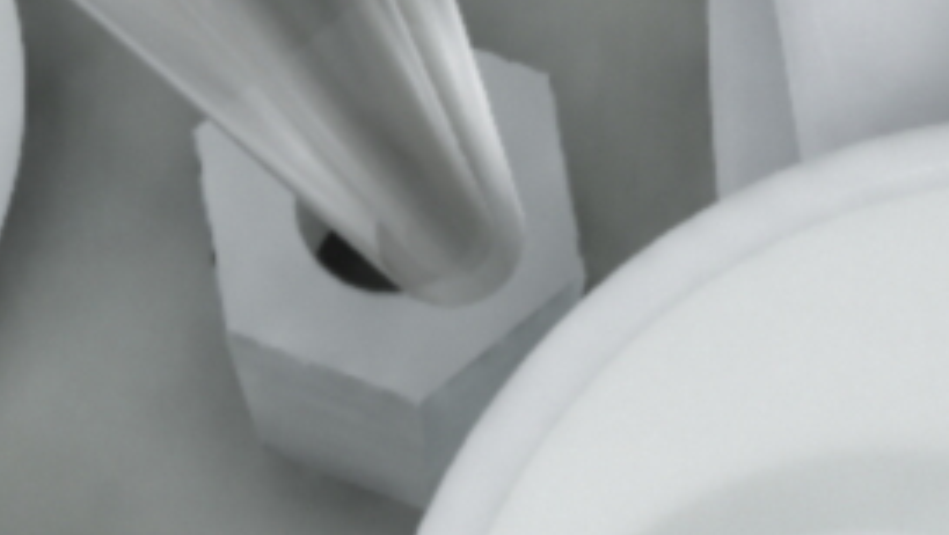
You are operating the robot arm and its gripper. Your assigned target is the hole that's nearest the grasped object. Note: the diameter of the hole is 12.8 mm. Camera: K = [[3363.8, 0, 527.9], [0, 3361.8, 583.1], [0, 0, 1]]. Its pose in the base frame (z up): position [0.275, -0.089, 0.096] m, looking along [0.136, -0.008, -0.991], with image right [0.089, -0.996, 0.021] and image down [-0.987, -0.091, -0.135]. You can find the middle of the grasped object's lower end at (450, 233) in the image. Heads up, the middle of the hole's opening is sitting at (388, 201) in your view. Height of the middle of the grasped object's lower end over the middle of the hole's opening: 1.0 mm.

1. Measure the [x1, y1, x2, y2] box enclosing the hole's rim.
[294, 110, 482, 293]
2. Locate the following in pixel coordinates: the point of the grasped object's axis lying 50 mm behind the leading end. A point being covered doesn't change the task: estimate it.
(408, 168)
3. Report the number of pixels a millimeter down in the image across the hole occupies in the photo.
14.3
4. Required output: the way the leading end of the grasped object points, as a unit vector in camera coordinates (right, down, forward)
[0.02, -0.03, 1.00]
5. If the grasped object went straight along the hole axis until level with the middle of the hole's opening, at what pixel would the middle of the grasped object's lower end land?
(450, 237)
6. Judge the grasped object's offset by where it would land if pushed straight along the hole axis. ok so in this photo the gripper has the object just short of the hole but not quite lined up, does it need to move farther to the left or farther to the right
farther to the left
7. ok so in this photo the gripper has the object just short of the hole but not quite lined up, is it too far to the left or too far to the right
too far to the right
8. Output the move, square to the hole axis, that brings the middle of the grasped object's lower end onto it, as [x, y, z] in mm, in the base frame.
[2.1, 4.5, 0.0]
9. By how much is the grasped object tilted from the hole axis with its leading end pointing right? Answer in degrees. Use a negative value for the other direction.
2
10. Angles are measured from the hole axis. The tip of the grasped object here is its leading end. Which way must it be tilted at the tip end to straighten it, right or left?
left
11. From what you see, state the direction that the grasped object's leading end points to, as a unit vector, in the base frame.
[0.17, -0.03, -0.98]
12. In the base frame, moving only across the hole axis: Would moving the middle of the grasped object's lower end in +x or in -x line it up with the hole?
+x
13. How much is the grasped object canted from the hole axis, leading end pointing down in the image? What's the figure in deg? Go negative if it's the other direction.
-10
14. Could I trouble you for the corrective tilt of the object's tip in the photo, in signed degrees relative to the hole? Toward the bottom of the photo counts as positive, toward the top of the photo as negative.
+10°
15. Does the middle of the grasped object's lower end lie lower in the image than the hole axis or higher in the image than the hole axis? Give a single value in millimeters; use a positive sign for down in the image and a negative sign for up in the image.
2.5
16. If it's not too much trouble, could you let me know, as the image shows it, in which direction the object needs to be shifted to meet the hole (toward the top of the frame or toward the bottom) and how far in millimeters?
Toward the top of the frame, 2.5 mm
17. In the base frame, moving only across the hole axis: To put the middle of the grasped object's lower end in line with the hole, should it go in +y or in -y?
+y
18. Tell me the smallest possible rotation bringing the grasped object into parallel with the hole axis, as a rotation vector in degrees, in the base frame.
[2, 10, 0]
